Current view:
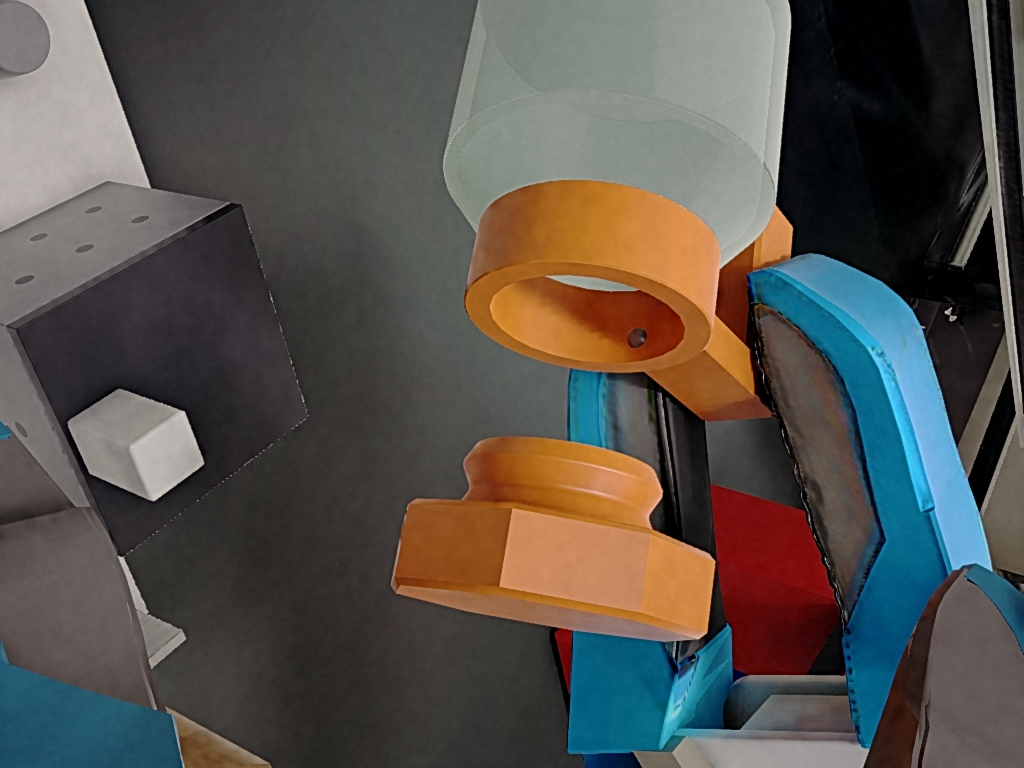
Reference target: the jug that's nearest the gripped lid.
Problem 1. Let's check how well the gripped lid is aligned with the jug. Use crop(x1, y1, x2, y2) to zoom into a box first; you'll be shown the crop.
crop(300, 130, 920, 750)
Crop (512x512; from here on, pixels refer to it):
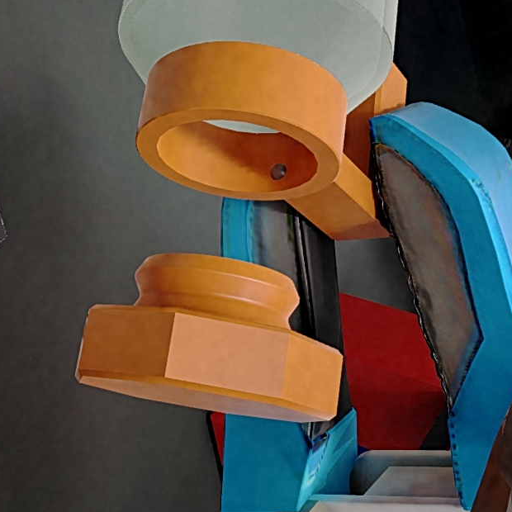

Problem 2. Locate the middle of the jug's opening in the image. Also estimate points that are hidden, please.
[236, 159]

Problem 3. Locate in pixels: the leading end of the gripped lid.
[218, 273]

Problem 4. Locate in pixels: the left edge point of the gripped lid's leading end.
[141, 261]

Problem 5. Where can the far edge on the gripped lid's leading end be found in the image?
[216, 288]

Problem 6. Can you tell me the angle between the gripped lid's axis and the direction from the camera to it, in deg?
78 degrees

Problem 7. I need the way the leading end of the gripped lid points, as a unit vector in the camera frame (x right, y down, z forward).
[0.17, -0.95, 0.27]

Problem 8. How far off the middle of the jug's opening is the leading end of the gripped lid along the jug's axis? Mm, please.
24 mm

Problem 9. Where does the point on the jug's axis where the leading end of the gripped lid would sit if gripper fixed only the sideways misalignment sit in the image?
[218, 277]

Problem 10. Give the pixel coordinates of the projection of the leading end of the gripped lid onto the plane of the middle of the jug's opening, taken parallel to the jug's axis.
[237, 154]

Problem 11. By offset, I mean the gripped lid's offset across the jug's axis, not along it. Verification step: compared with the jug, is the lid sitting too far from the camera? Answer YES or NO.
NO

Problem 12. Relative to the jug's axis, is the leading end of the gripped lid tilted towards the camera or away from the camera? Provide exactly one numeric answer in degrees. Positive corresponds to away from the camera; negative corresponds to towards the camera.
-6
